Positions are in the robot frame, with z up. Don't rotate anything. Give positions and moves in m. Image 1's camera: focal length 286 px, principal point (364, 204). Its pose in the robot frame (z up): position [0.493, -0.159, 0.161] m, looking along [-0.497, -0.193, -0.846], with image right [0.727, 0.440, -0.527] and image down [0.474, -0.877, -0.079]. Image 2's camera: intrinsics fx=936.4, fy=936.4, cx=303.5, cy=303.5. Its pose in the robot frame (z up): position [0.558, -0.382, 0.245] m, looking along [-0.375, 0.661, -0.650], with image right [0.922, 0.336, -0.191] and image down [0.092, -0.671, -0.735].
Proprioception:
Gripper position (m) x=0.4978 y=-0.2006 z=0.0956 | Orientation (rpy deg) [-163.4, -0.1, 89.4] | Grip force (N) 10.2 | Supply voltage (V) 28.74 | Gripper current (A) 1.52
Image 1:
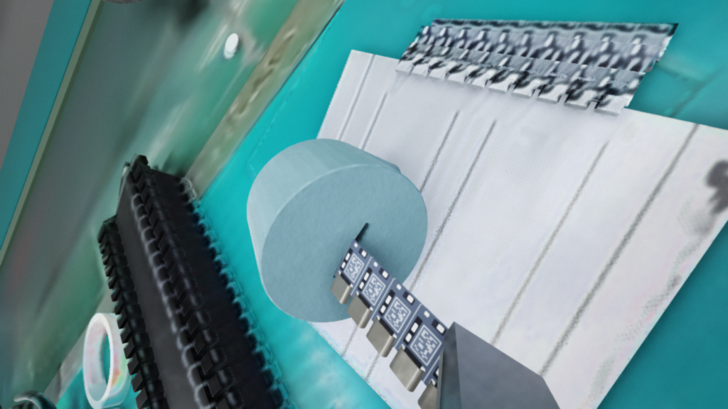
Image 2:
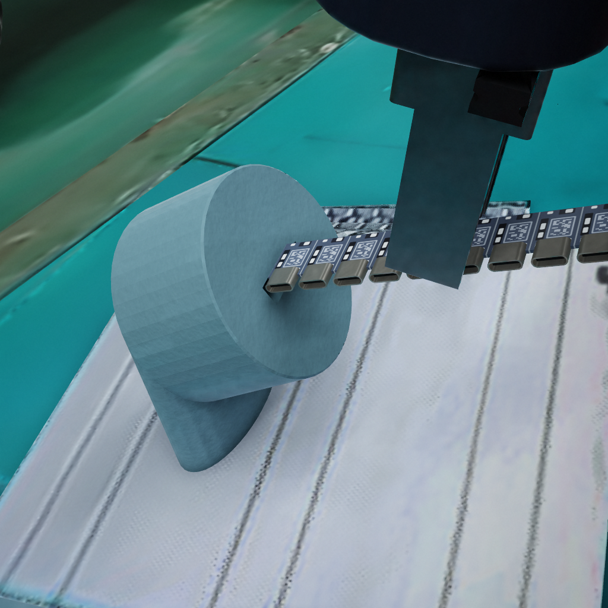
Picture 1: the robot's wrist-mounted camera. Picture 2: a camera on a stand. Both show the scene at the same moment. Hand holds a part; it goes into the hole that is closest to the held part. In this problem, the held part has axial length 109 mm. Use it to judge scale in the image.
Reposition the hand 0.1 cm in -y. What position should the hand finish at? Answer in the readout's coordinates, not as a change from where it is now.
x=0.4978 y=-0.2016 z=0.0956
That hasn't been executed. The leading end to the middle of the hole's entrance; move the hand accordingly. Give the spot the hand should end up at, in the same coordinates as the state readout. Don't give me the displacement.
x=0.4979 y=-0.1963 z=0.0910
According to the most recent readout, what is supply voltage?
28.74 V
